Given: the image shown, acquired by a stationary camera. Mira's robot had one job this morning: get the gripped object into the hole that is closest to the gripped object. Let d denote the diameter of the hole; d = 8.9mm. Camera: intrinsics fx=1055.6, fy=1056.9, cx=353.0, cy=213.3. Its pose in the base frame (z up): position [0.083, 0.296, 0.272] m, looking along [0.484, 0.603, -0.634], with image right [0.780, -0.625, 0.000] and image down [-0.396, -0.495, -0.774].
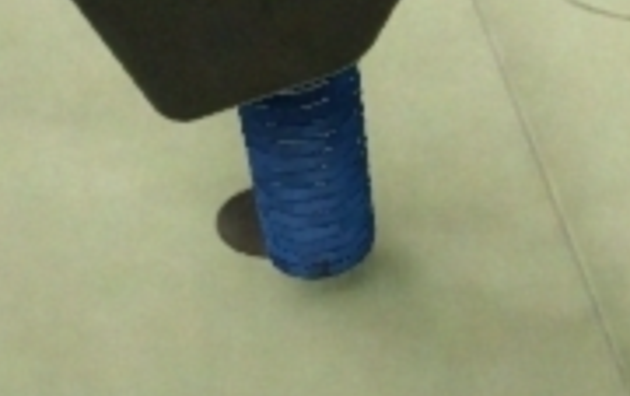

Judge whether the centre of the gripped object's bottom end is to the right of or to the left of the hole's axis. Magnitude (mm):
Right, 3.4 mm
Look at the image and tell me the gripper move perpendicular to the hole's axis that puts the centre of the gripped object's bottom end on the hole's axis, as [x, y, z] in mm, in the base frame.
[-0.2, 5.8, 0.0]
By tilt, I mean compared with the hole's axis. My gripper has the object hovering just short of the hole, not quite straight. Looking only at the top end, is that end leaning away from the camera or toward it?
Toward the camera.
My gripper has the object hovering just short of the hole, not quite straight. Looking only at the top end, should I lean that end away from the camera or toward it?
Away from the camera.
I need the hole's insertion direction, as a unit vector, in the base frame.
[0.00, 0.00, -1.00]
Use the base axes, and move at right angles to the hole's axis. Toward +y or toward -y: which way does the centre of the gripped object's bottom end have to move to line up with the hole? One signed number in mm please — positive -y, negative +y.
-5.8
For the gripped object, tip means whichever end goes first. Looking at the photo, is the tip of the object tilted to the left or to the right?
To the right.
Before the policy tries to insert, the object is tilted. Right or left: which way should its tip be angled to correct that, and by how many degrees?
Left, 5 degrees
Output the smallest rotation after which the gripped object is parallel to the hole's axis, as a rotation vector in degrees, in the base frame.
[-1, 7, 0]
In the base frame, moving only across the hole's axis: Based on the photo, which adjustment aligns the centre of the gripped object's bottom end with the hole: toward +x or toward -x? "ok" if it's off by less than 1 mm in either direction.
ok
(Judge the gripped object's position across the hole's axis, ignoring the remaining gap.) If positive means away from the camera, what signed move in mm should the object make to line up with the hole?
+4.6 mm
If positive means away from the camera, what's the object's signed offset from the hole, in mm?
-4.6 mm
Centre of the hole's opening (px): [274, 218]
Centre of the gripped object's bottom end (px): [320, 240]
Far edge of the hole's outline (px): [273, 183]
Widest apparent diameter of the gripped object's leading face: 112 px
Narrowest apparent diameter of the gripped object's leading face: 79 px
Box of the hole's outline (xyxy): [217, 183, 331, 256]
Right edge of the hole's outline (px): [331, 215]
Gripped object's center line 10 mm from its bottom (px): [304, 137]
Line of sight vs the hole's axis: 51 deg
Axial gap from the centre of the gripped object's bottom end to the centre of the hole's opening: 1.5 mm
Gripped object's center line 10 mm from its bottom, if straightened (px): [317, 129]
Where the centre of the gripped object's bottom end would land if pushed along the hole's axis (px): [320, 255]
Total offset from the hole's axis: 5.8 mm
